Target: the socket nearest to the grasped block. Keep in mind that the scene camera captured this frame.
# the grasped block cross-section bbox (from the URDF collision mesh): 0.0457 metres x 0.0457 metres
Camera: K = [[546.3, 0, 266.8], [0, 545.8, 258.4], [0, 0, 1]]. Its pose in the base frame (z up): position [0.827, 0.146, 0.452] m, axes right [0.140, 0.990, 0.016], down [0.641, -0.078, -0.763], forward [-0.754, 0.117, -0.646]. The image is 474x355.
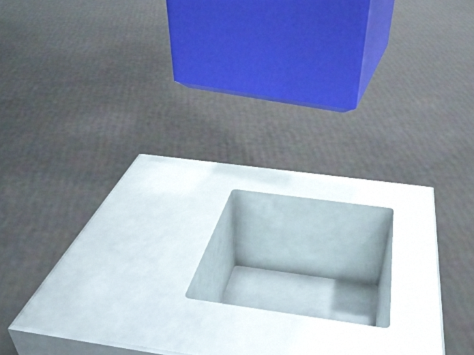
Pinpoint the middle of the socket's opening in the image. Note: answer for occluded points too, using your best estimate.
(299, 248)

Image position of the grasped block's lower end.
(288, 68)

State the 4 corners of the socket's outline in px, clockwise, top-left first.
(232, 188), (393, 208), (389, 328), (183, 297)

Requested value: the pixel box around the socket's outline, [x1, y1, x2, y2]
[183, 188, 393, 328]

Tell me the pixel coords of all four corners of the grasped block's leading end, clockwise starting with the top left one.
(175, 88), (240, 32), (385, 51), (352, 117)

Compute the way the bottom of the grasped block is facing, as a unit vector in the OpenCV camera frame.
[-0.02, 0.76, 0.65]

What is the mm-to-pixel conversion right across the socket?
3.8

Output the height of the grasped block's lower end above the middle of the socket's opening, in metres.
0.0350 m

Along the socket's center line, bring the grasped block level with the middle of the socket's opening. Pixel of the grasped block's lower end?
(283, 180)

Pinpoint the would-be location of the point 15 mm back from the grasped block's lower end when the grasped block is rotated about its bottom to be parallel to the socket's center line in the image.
(290, 9)

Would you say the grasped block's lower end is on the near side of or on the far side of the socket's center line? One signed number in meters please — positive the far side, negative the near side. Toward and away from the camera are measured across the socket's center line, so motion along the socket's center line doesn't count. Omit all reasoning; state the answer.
0.0332

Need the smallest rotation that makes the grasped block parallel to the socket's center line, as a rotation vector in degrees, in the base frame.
[0, 0, 0]

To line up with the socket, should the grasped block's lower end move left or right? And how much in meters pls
Right, 0.0056 m

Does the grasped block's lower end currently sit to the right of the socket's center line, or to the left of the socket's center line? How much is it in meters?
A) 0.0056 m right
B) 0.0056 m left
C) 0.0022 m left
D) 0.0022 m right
B

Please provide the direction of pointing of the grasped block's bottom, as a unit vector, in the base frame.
[-0.01, 0.00, -1.00]

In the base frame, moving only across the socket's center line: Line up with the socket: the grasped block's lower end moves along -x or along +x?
+x

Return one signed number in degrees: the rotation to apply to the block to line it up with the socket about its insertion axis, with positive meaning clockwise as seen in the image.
-7.8

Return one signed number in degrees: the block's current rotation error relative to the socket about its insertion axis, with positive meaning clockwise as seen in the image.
7.8

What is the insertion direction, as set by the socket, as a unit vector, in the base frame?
[0.00, 0.00, -1.00]
